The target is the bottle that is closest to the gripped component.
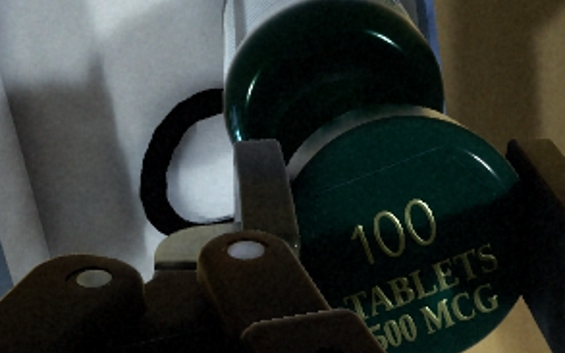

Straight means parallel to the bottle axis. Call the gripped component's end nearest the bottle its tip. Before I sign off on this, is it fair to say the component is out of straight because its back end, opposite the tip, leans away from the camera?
No

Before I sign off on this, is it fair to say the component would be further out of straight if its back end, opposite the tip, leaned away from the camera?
No

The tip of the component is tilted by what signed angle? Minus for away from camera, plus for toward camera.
-12°

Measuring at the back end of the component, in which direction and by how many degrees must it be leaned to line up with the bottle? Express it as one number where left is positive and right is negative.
+4°

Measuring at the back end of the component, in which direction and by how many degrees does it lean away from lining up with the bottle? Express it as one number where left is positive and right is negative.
-4°

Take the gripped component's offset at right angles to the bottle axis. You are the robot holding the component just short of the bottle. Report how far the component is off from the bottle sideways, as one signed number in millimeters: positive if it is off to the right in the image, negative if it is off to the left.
+3.6 mm

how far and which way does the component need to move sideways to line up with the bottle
3.6 mm left

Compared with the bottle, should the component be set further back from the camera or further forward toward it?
Further back

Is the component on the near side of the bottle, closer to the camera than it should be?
Yes
